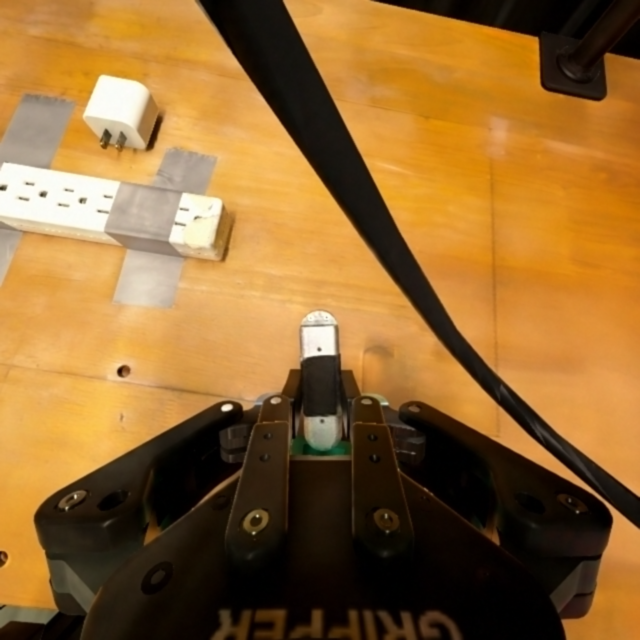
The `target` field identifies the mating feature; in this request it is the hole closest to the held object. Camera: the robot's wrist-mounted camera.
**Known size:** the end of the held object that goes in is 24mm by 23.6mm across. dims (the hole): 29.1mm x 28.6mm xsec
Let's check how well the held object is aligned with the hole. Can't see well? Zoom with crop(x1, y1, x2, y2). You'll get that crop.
crop(240, 320, 450, 530)
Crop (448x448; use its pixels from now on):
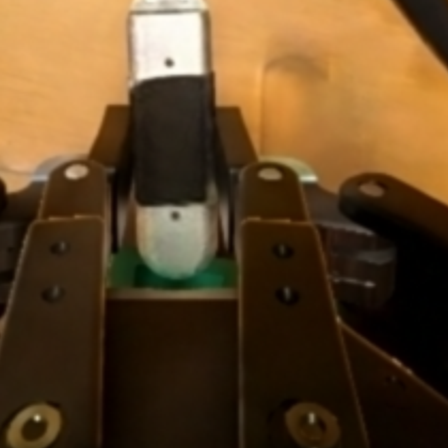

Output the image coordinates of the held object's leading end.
(178, 258)

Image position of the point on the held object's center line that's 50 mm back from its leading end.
(172, 104)

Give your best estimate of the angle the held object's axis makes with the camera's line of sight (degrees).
56°

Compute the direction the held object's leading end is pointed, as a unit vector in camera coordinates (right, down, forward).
[0.04, 0.99, 0.14]

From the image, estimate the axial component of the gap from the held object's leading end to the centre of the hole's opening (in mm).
4 mm

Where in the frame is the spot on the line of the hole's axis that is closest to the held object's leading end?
(183, 301)

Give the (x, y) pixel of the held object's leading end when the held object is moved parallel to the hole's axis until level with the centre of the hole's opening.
(176, 267)

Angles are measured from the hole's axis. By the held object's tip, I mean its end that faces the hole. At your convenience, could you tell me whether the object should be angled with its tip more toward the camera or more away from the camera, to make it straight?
Away

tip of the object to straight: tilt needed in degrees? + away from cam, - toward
+10°

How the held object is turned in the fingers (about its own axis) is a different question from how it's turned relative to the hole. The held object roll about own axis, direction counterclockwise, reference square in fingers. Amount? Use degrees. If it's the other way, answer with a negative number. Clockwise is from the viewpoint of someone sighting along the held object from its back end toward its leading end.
0

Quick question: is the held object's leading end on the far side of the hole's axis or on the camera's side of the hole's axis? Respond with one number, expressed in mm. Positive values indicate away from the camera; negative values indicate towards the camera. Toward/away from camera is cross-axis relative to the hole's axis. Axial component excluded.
15

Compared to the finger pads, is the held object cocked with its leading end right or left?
Right

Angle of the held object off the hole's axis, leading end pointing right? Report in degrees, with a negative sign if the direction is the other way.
14

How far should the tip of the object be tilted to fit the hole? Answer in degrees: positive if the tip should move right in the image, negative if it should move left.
-14°

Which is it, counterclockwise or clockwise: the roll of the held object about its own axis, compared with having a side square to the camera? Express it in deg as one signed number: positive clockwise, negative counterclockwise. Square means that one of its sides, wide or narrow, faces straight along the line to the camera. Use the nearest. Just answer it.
1

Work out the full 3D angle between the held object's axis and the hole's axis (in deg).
17°
